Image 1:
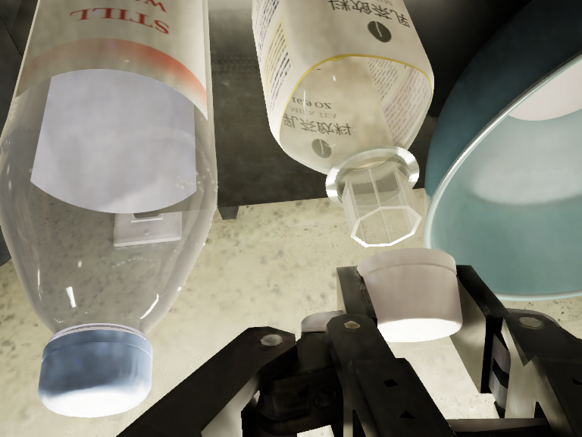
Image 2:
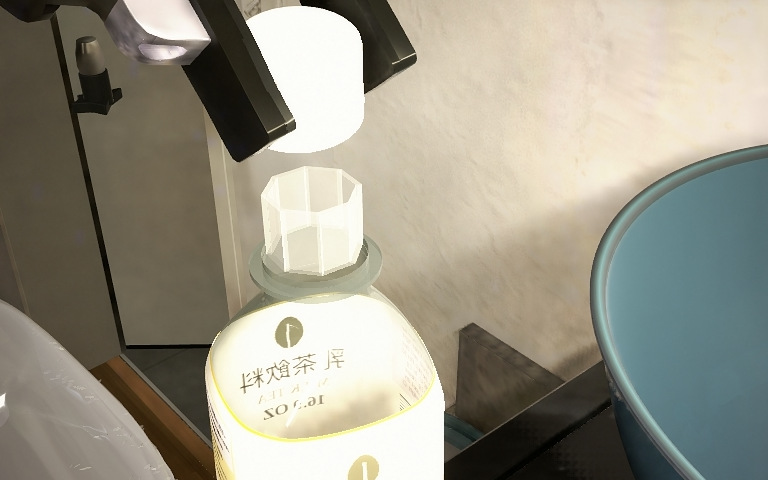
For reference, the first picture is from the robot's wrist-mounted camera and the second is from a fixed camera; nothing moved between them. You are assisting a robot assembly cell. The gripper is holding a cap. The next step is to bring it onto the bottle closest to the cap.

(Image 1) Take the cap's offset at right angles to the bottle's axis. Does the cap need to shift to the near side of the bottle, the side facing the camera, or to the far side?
far

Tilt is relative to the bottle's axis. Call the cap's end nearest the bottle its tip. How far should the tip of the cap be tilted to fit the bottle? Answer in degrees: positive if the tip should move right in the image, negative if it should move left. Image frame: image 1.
-9°

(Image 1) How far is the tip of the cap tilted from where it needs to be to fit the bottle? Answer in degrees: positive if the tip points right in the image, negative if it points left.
+9°

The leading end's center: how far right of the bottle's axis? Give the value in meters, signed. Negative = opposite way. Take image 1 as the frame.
0.0023

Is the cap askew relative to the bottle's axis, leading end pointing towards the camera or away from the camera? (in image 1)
Towards

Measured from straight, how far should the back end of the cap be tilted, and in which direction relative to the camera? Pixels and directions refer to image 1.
7°, toward the camera
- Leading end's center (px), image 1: (405, 266)
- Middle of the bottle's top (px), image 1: (385, 227)
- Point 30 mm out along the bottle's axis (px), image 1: (409, 309)
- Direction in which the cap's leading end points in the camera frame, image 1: [-0.01, -0.89, 0.45]
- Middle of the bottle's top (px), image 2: (311, 189)
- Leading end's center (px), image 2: (300, 112)
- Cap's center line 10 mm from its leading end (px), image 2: (298, 76)
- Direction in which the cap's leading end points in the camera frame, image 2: [-0.02, 0.71, 0.71]
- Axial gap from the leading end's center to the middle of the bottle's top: 0.0179 m
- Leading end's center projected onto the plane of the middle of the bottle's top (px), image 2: (304, 180)
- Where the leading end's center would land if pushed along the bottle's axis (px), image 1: (391, 219)
